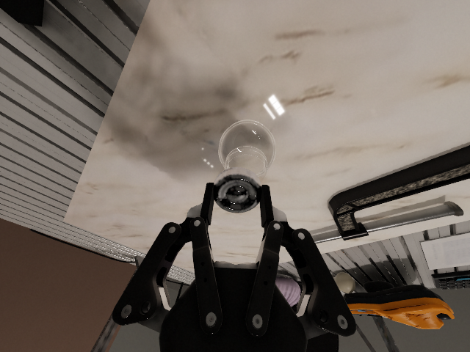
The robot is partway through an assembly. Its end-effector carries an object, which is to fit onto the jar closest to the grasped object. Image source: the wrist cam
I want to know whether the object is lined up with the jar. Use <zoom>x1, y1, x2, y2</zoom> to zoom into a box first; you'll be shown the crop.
<zoom>180, 110, 290, 220</zoom>
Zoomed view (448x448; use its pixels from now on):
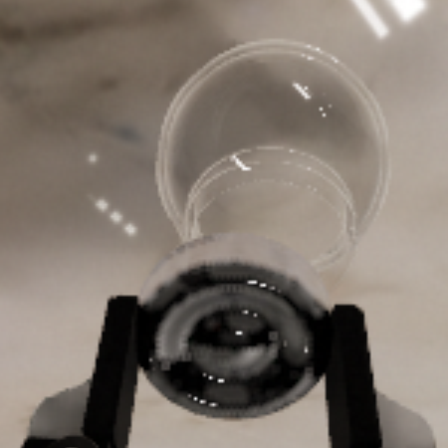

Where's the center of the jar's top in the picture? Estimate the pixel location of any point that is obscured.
(268, 251)

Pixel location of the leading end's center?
(233, 317)

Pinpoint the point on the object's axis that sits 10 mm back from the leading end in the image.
(233, 339)

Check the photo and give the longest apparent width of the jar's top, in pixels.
175

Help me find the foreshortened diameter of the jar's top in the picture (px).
139

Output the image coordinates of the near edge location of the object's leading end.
(237, 231)

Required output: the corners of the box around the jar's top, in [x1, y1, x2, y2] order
[182, 174, 357, 315]

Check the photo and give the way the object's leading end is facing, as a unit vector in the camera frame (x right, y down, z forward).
[0.01, -0.51, 0.86]

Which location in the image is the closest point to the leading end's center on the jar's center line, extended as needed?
(267, 277)

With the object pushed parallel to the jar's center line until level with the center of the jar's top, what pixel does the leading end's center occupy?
(236, 291)

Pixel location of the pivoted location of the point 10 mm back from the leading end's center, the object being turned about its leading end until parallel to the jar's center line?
(230, 343)

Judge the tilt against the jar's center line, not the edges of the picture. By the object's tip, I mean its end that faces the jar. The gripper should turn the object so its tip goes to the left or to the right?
So the tip goes to the right.

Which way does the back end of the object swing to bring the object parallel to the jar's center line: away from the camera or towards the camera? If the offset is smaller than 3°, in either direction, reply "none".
Away

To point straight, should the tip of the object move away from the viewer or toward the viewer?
toward

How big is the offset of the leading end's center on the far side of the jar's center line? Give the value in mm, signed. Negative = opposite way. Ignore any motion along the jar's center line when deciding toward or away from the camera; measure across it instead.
15.2

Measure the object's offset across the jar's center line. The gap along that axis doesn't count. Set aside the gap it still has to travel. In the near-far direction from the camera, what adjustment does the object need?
Move it nearer the camera.
